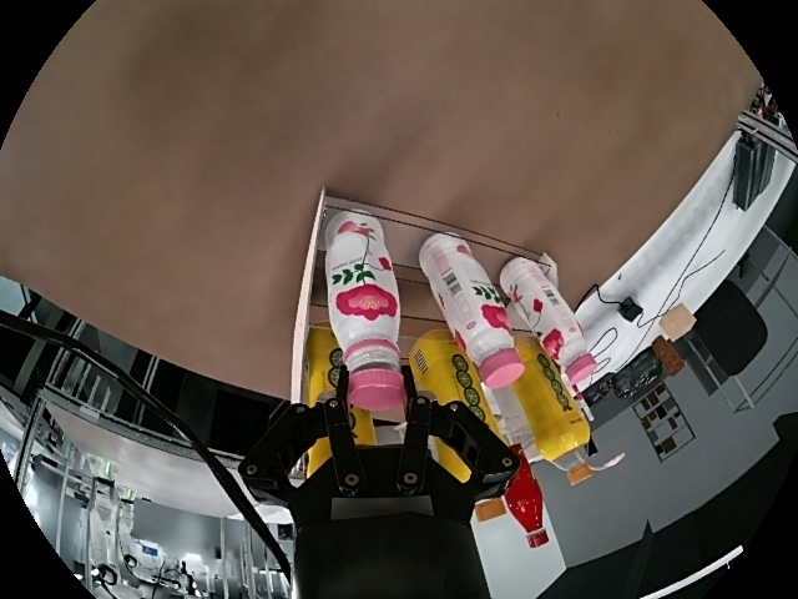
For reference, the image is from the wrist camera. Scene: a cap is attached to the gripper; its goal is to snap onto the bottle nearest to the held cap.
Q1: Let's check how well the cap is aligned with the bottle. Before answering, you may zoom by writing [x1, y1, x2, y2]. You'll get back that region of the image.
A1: [300, 340, 430, 470]
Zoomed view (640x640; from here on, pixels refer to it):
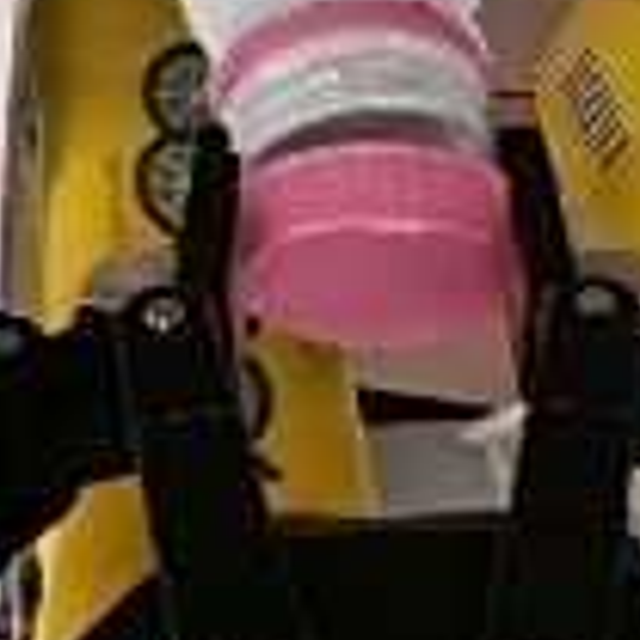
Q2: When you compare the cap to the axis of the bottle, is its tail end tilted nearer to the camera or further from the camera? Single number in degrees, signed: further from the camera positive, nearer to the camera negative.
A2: 1
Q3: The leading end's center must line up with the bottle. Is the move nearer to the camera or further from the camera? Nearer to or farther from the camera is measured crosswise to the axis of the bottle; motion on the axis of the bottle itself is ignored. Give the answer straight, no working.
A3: Nearer
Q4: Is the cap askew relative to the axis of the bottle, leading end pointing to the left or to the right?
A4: Right
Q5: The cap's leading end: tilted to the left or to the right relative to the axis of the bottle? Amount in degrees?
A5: Right, 7°
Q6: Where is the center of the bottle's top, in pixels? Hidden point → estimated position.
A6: [363, 173]
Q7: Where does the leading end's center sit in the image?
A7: [374, 217]
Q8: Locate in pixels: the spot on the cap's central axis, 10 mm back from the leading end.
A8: [376, 279]
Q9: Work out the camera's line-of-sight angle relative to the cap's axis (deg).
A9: 61°
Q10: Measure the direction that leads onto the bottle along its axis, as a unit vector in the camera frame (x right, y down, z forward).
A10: [-0.19, -0.67, 0.72]
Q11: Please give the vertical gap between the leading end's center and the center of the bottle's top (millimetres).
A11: 5.2 mm
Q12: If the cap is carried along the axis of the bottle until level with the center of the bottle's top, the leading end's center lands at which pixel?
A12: [369, 187]
